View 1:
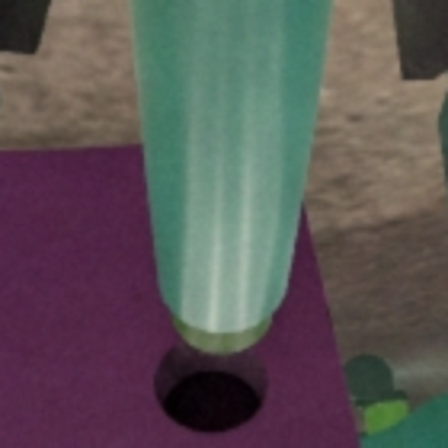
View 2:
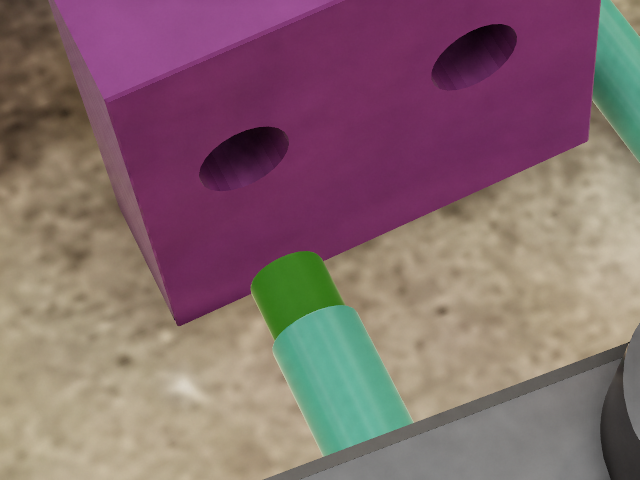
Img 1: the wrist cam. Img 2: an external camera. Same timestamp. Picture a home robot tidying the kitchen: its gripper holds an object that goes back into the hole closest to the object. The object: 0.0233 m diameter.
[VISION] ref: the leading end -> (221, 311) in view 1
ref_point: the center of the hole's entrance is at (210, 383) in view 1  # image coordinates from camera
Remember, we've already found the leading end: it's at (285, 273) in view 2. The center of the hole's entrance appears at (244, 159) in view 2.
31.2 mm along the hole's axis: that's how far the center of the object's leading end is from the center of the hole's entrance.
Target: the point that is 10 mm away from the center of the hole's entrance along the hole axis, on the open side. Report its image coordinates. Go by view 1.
(210, 372)

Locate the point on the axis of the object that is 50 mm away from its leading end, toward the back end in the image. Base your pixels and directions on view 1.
(225, 199)

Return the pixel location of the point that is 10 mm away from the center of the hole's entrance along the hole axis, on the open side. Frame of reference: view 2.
(260, 188)

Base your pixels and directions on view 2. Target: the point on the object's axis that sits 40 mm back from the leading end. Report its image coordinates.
(351, 405)

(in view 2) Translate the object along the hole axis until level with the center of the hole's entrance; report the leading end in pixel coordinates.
(235, 179)

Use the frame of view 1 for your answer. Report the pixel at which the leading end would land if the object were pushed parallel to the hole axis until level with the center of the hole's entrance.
(221, 352)

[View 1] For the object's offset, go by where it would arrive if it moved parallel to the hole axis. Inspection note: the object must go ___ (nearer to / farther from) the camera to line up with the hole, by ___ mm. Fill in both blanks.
Nearer to, 8 mm

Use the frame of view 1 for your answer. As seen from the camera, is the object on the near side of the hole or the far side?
far

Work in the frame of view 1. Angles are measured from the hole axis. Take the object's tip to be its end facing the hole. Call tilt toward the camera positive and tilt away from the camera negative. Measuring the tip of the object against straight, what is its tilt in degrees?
+2°

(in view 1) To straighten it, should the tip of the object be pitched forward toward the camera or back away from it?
The tip should be pitched back away from the camera.

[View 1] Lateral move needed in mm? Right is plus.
-3 mm

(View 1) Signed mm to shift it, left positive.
3 mm
